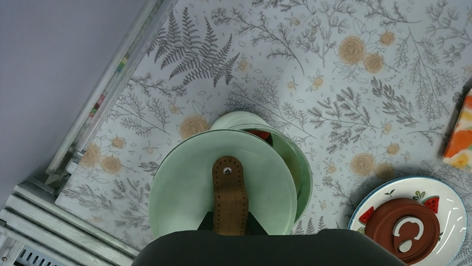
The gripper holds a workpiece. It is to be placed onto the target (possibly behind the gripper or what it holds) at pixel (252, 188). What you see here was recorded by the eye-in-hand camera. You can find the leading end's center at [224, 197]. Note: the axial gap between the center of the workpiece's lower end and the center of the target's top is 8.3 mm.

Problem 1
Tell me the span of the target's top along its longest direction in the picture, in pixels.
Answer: 123
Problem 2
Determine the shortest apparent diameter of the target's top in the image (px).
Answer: 115
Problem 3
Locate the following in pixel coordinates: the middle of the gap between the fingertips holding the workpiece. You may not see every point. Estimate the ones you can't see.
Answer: [226, 217]
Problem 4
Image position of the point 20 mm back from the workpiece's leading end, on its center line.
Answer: [225, 211]
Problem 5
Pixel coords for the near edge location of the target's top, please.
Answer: [245, 127]
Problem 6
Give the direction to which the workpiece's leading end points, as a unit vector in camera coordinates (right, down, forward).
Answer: [-0.12, -0.17, 0.98]
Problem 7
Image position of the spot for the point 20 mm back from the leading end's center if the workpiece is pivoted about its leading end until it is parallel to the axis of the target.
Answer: [223, 211]
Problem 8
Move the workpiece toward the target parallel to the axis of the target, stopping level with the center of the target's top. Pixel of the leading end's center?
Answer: [224, 192]
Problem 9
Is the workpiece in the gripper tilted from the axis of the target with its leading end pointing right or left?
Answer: left
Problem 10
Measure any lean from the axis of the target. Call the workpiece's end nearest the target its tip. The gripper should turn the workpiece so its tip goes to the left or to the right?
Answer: So the tip goes to the right.
